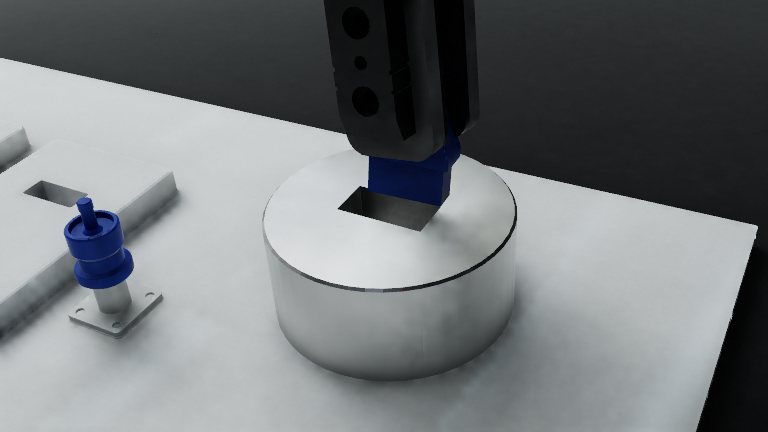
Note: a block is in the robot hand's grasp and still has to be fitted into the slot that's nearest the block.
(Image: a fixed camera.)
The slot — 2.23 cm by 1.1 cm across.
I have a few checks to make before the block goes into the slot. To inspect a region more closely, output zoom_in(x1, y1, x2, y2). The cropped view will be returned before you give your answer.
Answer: zoom_in(320, 110, 540, 330)
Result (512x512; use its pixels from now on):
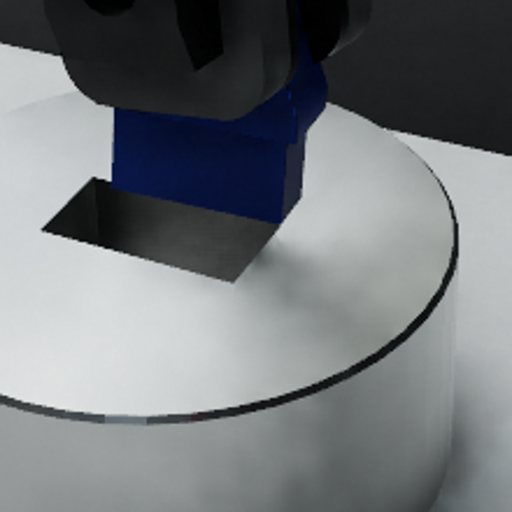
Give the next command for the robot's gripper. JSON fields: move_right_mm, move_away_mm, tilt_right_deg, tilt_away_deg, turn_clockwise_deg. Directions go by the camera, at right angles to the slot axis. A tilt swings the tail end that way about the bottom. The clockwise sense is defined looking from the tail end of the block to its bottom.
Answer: {"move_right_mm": -4.9, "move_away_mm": 1.4, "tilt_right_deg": -5, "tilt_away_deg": -6, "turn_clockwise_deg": 7}
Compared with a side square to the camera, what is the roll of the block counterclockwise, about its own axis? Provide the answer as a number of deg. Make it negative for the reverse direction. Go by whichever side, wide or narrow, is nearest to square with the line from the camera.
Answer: -19.1
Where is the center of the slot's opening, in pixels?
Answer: (160, 227)
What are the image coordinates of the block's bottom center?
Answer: (206, 192)
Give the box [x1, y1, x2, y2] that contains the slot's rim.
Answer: [39, 176, 282, 283]
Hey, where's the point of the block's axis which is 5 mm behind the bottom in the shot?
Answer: (208, 147)
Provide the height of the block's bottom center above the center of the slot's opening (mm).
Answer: 4.9 mm
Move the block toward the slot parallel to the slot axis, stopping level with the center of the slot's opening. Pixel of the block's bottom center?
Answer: (208, 232)
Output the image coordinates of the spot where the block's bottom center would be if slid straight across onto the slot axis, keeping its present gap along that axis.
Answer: (157, 187)
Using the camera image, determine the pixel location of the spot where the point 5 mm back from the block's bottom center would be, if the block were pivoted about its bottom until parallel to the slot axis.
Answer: (204, 150)
